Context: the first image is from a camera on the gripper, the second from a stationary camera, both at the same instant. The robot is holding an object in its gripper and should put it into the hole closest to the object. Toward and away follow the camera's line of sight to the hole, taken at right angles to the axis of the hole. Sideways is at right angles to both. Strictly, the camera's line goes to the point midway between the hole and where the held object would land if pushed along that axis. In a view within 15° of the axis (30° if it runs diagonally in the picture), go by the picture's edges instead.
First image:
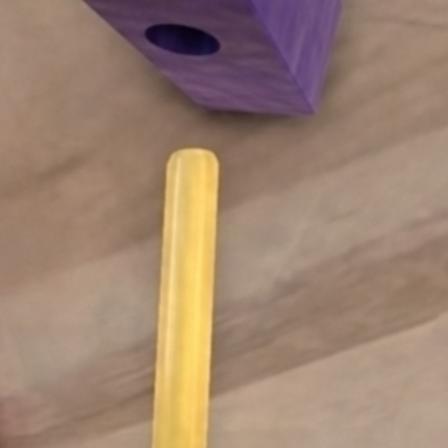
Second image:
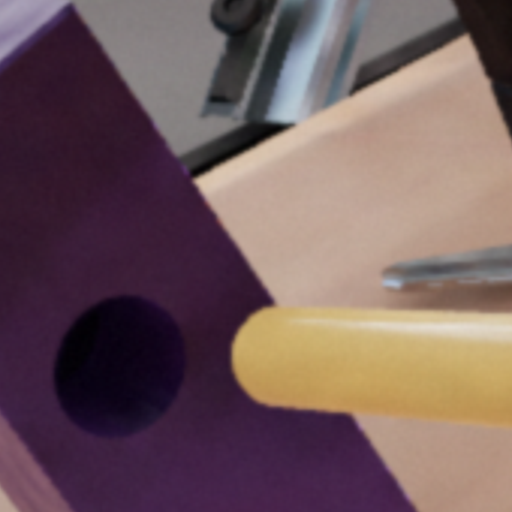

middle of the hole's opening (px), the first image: (182,40)
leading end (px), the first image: (193,156)
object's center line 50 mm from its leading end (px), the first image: (179,432)
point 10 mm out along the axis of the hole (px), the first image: (170,101)
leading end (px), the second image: (266,355)
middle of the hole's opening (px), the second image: (120,367)
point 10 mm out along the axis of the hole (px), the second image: (169,392)
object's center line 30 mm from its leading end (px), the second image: (470,368)
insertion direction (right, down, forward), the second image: [-0.53, -0.23, 0.81]
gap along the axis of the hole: 0.019 m
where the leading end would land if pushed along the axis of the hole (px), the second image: (169,307)
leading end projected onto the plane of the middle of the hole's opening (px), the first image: (217,37)

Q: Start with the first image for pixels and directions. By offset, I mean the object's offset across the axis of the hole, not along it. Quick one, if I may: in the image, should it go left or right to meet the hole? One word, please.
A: left

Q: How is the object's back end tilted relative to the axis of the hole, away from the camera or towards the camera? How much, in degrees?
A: towards, 9°

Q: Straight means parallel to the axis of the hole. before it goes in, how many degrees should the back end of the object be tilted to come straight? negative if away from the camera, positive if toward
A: -9°

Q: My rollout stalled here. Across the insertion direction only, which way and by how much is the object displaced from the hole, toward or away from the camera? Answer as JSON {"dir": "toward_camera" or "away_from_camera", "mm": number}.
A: {"dir": "toward_camera", "mm": 4}

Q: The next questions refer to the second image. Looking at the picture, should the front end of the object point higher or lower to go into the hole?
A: higher
